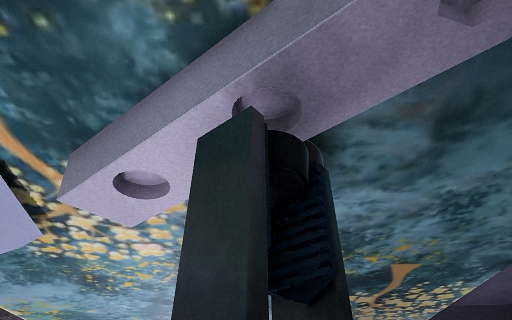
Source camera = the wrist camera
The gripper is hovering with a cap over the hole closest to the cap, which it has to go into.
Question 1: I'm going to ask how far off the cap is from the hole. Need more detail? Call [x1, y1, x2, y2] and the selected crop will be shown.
[200, 50, 340, 190]
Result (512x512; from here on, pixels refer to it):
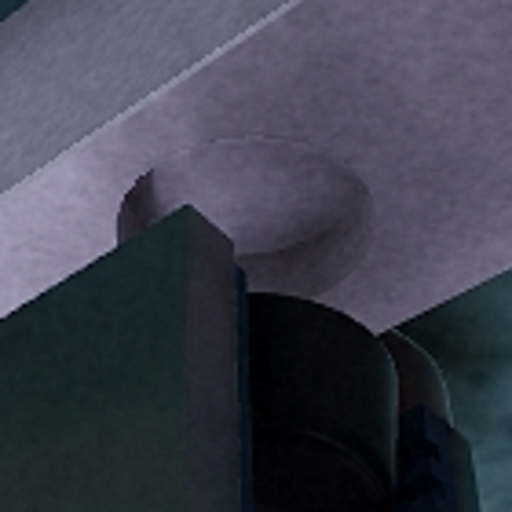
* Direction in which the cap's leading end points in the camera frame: [0.06, -0.82, 0.58]
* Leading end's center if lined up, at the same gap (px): [255, 392]

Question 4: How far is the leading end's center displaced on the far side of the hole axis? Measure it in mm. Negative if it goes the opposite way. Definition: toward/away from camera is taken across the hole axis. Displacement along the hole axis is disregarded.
-2.0

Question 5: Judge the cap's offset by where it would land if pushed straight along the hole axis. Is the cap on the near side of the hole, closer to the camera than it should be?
Yes

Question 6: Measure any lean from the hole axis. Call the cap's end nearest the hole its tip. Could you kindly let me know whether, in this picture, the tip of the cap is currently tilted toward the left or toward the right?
The tip is tilted toward the right.

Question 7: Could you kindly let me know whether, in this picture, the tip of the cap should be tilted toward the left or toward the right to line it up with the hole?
The tip should be tilted toward the left.
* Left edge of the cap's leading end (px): [116, 378]
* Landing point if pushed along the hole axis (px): [246, 217]
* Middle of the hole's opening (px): [246, 231]
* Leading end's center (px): [255, 379]
